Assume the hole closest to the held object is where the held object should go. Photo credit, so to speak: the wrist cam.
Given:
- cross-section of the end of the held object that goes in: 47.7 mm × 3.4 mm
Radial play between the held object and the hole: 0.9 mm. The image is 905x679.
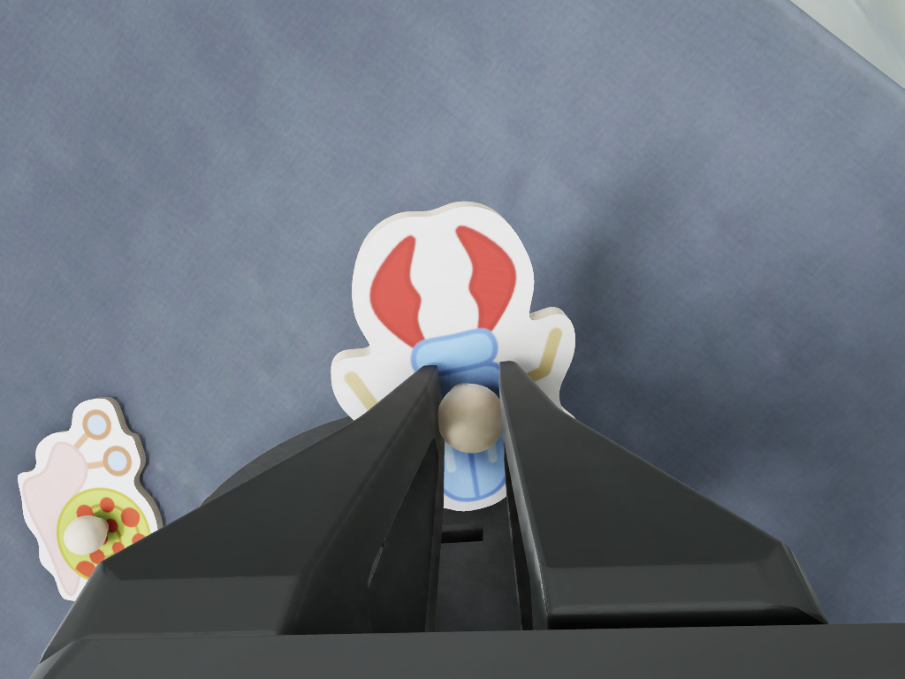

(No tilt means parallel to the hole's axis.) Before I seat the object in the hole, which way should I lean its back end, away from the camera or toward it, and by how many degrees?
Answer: Toward the camera, by 2 degrees.

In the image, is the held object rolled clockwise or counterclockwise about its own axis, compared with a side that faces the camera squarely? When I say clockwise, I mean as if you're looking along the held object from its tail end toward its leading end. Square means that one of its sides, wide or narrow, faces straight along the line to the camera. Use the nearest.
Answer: counterclockwise

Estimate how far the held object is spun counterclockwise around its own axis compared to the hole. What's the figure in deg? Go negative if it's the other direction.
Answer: +14

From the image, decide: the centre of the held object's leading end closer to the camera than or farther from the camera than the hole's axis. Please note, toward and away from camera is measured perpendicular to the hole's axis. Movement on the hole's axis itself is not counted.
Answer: closer

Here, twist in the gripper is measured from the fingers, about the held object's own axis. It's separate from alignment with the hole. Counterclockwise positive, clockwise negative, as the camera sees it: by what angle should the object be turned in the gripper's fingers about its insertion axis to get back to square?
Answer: -13°

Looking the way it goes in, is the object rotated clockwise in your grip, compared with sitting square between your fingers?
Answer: No

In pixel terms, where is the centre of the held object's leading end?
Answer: (478, 505)

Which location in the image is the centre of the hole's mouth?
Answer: (373, 538)

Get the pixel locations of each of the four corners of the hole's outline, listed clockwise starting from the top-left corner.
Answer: (272, 535), (483, 522), (482, 541), (265, 553)

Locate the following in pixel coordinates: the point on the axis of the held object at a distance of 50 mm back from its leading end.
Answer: (444, 296)

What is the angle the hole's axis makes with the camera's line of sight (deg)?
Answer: 45°

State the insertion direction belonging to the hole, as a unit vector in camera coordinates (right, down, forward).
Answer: [0.14, 0.86, 0.50]

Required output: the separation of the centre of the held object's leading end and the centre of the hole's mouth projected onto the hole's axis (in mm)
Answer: 7.0 mm

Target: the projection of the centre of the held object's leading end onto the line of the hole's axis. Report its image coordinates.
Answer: (367, 515)

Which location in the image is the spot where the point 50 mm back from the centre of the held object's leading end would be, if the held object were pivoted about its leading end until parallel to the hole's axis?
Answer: (443, 300)

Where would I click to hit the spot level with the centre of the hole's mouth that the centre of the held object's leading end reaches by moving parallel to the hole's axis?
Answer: (482, 528)
